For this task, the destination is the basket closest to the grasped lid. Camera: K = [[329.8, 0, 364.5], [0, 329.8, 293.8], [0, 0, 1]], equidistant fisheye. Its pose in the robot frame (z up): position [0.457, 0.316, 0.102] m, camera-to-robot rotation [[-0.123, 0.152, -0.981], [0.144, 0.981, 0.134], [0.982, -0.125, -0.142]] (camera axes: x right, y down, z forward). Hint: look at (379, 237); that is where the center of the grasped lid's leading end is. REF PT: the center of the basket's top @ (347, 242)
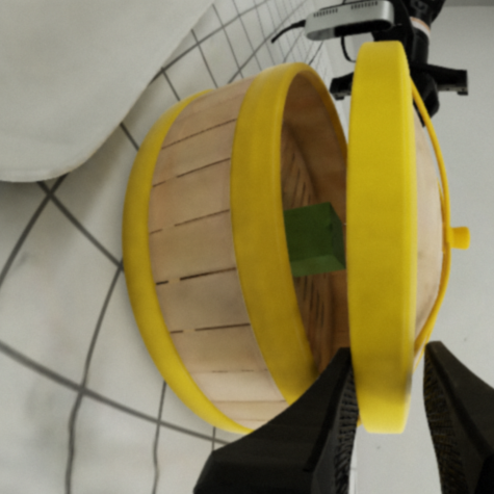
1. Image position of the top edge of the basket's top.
(324, 81)
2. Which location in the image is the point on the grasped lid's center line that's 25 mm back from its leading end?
(421, 237)
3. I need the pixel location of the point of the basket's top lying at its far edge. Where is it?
(367, 239)
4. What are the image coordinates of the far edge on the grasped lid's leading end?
(390, 236)
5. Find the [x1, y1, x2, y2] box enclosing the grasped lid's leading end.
[341, 42, 390, 432]
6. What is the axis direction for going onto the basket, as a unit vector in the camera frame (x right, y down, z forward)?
[-0.98, 0.12, 0.14]
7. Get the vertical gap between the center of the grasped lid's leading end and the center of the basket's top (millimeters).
19.7
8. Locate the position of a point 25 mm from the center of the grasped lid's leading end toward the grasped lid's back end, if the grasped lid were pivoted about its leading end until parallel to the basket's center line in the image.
(421, 231)
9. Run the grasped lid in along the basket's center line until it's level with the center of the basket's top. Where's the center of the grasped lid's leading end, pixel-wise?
(347, 242)
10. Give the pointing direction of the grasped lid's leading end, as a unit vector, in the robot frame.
[-0.01, -0.14, -0.99]
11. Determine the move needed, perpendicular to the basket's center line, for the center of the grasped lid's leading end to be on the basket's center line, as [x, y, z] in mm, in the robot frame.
[-2.9, 0.2, 0.0]
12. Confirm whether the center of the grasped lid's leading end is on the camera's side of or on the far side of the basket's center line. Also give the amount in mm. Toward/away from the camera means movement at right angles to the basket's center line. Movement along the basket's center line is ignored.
Hard to tell from this view: somewhere between 12.0 mm to the camera's side and 3.0 mm to the far side. A closer look or another angle would help.
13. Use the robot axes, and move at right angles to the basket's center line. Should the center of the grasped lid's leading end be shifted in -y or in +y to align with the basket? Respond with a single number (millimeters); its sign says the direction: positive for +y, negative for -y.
0.2
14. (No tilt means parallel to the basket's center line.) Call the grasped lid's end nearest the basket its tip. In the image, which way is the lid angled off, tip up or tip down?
Tip up
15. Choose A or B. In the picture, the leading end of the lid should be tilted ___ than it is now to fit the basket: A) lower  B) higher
A
